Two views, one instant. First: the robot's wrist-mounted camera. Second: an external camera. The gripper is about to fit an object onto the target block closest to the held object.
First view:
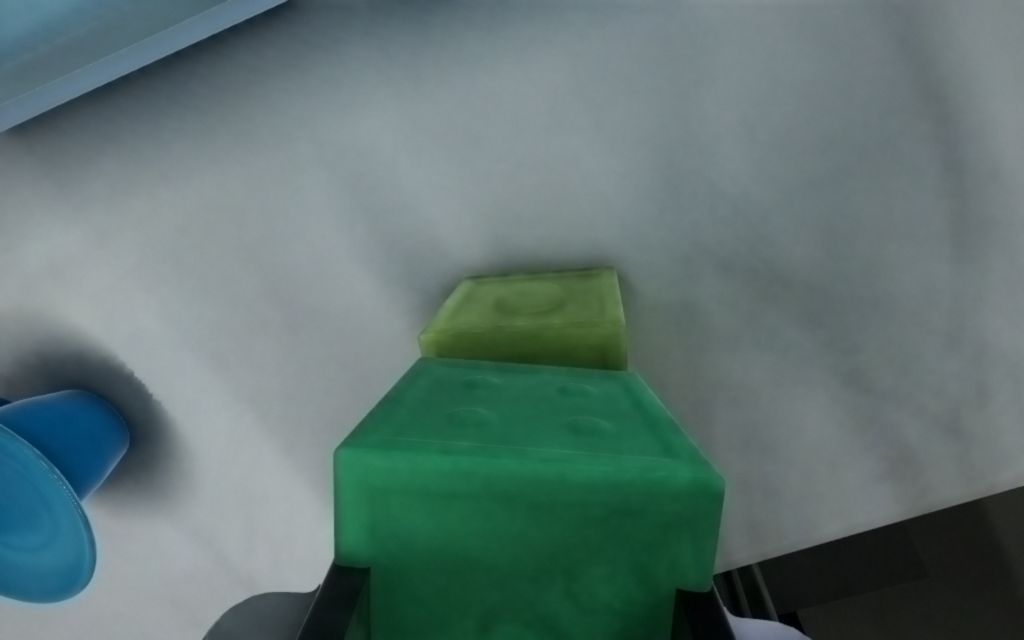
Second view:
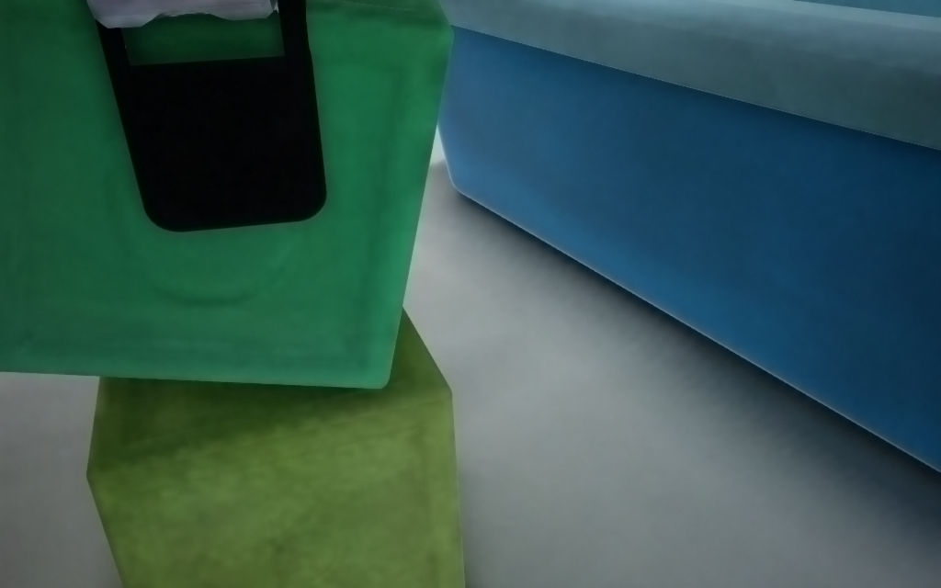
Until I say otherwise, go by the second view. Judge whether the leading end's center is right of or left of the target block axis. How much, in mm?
Left, 5 mm
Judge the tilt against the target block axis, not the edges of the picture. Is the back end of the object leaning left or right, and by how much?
Right, 11.5°
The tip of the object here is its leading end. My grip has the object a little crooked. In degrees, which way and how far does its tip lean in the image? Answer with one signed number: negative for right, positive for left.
11.5°
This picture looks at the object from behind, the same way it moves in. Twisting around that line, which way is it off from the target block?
Clockwise.
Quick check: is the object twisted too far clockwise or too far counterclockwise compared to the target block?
clockwise
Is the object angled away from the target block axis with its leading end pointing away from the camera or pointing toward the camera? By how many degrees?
Away, 8.2°
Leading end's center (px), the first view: (521, 465)
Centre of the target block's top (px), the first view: (527, 421)
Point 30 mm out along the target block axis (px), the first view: (511, 500)
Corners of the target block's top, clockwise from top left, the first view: (414, 335), (626, 324), (632, 500), (448, 497)
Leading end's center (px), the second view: (217, 284)
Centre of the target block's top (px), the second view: (261, 342)
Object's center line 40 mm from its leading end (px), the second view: (225, 48)
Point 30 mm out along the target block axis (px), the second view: (229, 180)
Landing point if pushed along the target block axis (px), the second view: (230, 346)
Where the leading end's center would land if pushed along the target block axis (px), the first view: (527, 436)
